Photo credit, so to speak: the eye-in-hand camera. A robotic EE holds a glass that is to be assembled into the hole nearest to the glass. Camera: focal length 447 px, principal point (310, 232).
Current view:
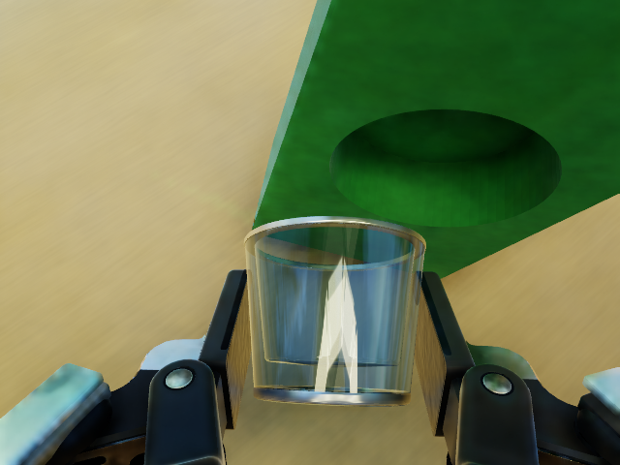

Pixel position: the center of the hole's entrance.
(436, 180)
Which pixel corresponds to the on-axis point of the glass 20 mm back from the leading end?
(332, 318)
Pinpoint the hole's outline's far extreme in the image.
(422, 225)
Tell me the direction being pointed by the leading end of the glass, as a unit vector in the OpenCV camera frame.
[0.03, -0.95, 0.30]
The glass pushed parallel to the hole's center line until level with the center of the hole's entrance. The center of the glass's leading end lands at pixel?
(341, 200)
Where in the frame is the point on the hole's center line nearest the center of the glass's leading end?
(433, 232)
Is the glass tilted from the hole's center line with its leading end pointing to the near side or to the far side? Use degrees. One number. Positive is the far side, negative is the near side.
-6
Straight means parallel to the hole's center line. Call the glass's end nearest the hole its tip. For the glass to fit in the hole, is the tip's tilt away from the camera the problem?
No
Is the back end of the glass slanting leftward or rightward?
It slants rightward.
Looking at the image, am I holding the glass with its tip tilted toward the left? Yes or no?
Yes
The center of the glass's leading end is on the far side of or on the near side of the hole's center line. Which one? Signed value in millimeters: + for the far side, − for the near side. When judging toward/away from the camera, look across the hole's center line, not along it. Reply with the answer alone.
16
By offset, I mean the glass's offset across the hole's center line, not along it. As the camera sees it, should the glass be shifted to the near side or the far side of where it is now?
the near side
